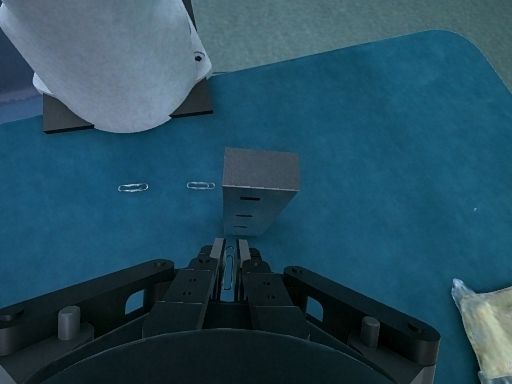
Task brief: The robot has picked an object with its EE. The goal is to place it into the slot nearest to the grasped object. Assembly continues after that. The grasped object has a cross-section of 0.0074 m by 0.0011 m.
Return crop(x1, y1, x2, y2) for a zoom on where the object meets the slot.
crop(180, 190, 300, 310)
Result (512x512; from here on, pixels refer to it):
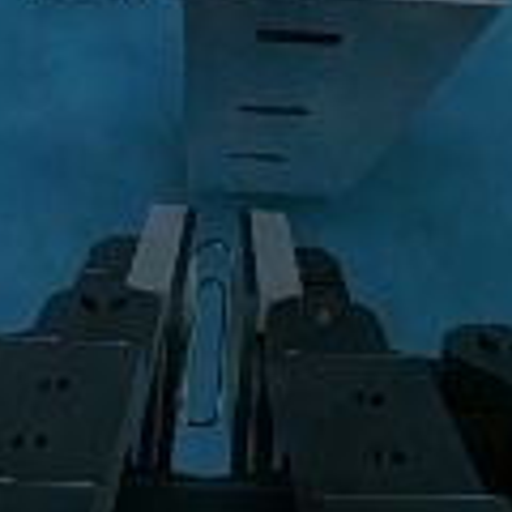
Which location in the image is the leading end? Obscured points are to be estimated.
[215, 239]
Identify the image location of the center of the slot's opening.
[274, 110]
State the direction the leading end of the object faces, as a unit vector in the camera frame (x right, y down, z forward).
[0.01, -0.84, 0.54]
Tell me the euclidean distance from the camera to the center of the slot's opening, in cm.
18.2 cm
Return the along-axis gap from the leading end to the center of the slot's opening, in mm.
20.7 mm
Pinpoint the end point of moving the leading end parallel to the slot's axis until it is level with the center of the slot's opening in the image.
[223, 107]
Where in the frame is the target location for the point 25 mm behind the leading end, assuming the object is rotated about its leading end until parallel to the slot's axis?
[204, 413]
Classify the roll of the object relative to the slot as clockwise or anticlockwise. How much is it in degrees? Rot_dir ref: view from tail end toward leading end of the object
Unclear from this view: somewhere between 21 degrees clockwise and 20 degrees anticlockwise. I'd look again from closer, or from another side.
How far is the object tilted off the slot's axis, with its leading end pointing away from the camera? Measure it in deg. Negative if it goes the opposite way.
15
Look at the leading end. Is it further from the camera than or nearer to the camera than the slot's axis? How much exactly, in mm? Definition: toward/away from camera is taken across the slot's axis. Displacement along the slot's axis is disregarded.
Can't tell exactly from this view: probably between 6.0 mm nearer and 7.0 mm further. A closer look or another angle would help.
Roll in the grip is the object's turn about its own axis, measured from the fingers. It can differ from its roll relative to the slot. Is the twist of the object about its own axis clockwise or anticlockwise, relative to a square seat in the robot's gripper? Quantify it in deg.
Can't tell exactly from this view: probably between 27 degrees clockwise and 14 degrees anticlockwise. I'd look again from closer, or from another side.
